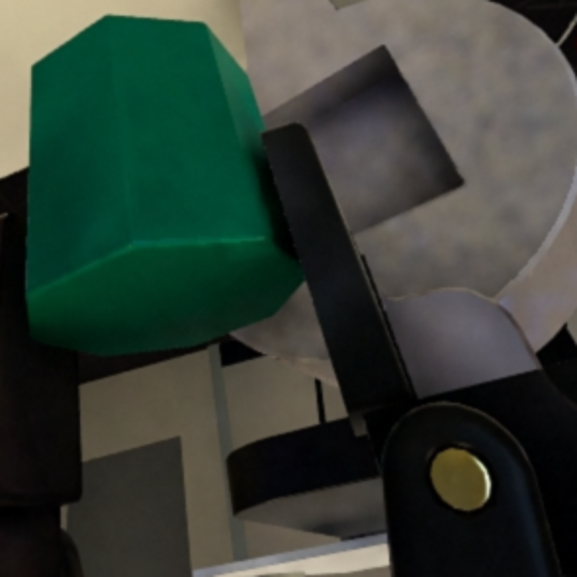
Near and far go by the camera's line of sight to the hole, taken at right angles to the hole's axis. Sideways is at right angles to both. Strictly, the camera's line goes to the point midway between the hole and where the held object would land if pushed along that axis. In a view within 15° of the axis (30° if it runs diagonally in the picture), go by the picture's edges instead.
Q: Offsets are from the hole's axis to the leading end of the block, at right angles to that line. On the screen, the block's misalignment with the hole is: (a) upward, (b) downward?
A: (b) downward
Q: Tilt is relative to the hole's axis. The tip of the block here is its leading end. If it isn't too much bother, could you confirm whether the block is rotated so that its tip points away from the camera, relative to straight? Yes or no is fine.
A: Yes
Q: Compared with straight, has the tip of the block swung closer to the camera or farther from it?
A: farther
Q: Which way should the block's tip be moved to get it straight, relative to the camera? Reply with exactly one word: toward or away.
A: toward
